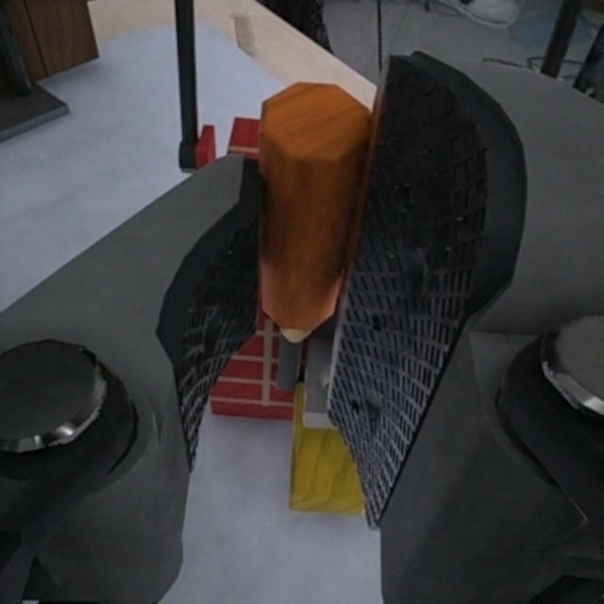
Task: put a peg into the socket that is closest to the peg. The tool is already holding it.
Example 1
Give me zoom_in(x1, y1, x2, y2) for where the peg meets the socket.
zoom_in(160, 220, 380, 440)
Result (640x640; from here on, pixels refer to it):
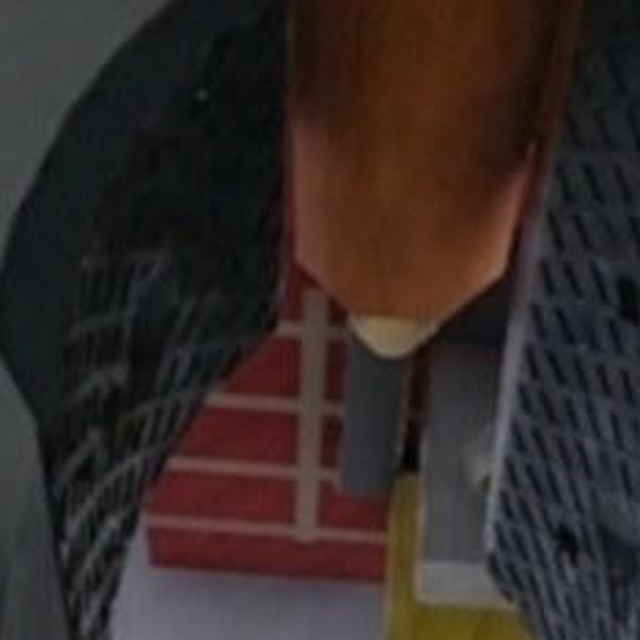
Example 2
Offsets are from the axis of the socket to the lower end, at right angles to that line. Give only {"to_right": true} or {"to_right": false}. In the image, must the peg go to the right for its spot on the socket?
{"to_right": true}
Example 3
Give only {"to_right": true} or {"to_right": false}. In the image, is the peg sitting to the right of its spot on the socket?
{"to_right": false}
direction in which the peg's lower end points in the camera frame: [-0.05, 0.49, 0.87]
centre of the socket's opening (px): (525, 468)
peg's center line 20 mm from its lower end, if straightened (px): (411, 151)
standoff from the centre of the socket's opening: 15 mm
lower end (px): (391, 336)
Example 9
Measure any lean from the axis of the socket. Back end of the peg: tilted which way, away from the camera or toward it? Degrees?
Toward the camera, 10°
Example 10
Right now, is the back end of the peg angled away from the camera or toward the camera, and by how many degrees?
Toward the camera, 10 degrees
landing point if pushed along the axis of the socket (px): (379, 442)
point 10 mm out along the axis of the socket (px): (542, 399)
